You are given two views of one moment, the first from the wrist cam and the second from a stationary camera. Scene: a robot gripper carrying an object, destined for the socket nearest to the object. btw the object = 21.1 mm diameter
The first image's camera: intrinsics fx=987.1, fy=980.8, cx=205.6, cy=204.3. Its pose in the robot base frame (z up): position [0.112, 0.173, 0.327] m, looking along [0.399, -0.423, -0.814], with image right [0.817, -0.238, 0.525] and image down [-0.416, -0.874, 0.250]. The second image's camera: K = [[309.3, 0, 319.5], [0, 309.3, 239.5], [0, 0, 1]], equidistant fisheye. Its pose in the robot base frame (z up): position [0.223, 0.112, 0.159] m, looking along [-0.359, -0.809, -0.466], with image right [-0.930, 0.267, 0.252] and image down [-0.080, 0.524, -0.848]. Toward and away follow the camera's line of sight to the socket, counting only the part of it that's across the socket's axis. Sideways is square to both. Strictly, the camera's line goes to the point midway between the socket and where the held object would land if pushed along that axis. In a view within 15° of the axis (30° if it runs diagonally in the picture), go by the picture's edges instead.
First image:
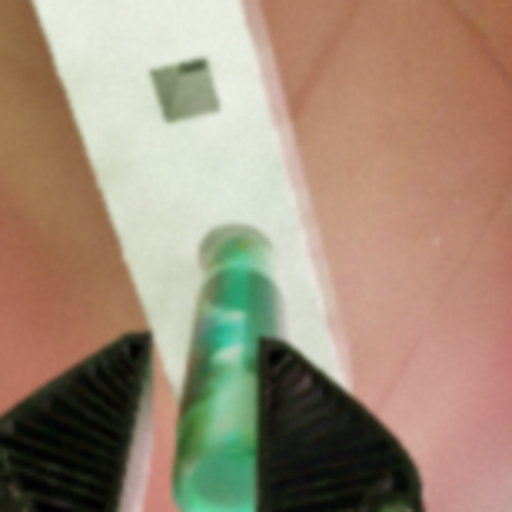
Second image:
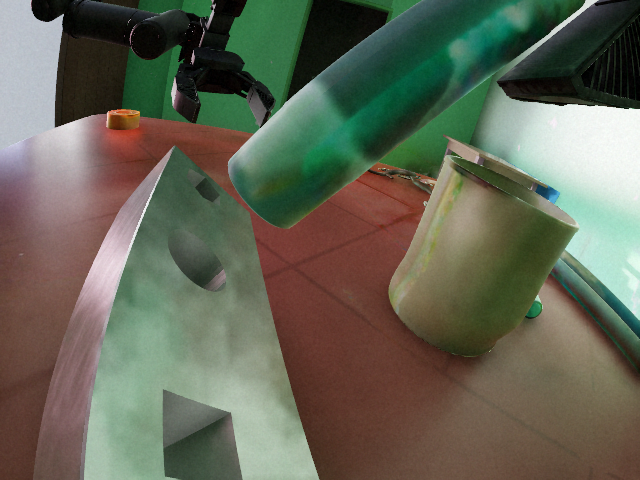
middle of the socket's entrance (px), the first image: (235, 257)
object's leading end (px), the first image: (243, 270)
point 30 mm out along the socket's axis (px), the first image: (229, 315)
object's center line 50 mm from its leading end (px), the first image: (238, 366)
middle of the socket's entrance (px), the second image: (198, 259)
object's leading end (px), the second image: (259, 194)
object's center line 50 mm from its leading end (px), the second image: (442, 47)
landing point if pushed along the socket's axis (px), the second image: (176, 272)
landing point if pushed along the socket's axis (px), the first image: (248, 218)
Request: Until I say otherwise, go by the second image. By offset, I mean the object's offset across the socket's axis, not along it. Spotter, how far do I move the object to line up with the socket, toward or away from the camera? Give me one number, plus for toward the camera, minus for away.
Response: -13.0 mm
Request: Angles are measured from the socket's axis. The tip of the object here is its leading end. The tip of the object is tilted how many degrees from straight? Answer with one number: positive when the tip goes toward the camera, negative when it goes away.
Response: -8°
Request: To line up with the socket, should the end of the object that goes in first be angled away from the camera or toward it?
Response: toward
